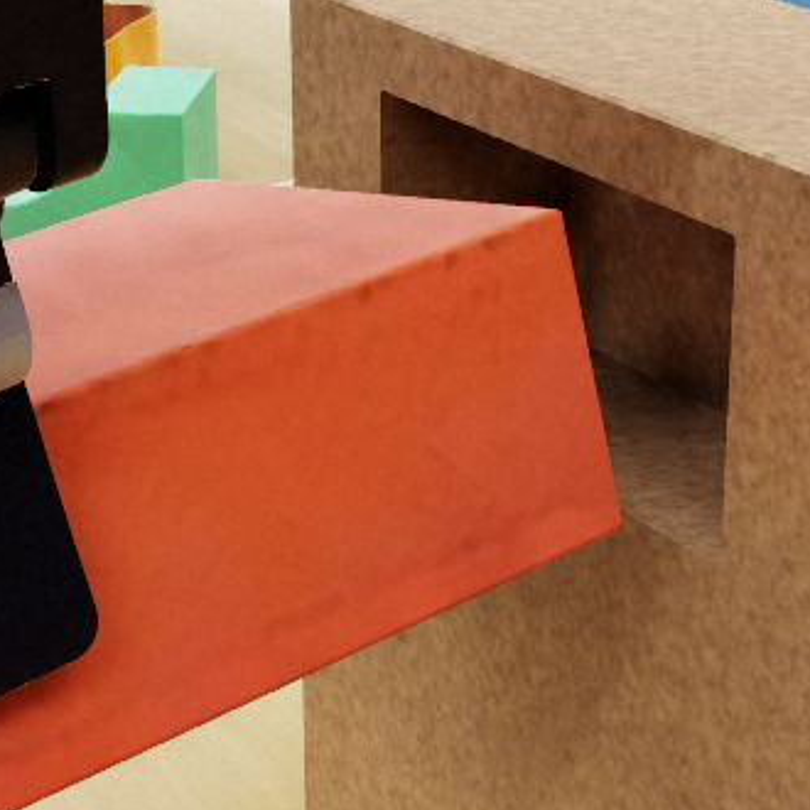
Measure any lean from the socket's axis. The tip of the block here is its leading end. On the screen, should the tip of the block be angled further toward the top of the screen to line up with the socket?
No
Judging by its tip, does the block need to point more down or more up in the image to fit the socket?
down
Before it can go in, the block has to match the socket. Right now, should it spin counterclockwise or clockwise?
clockwise
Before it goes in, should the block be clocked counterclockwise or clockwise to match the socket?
clockwise
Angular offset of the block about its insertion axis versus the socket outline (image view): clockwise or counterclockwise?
counterclockwise
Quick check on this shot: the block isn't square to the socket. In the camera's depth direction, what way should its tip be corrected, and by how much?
Toward the camera, 3.5°
